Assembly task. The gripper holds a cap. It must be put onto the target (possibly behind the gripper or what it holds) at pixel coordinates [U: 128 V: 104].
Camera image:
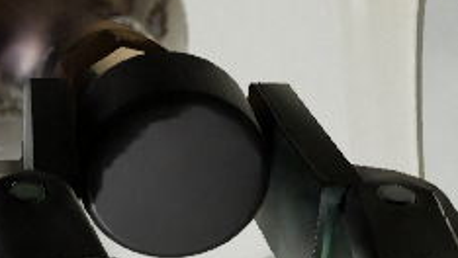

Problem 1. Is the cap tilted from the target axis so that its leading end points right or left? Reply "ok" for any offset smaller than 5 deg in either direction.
Right

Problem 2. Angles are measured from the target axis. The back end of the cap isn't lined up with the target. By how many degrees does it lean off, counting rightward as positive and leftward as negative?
-10°

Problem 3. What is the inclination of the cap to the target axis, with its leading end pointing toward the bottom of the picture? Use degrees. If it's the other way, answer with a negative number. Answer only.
-12

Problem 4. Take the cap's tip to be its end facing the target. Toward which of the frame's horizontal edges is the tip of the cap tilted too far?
Toward the top edge

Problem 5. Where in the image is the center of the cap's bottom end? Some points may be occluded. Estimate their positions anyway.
x=161, y=132

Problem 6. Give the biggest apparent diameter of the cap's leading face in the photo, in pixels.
182

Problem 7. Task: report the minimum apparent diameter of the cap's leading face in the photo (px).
158

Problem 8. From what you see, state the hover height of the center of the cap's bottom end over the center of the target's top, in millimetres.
18

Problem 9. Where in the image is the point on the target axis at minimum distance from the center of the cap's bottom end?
x=161, y=133

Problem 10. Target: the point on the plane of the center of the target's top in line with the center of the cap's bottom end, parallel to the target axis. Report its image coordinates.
x=128, y=104

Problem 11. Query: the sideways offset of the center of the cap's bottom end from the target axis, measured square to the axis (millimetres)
0
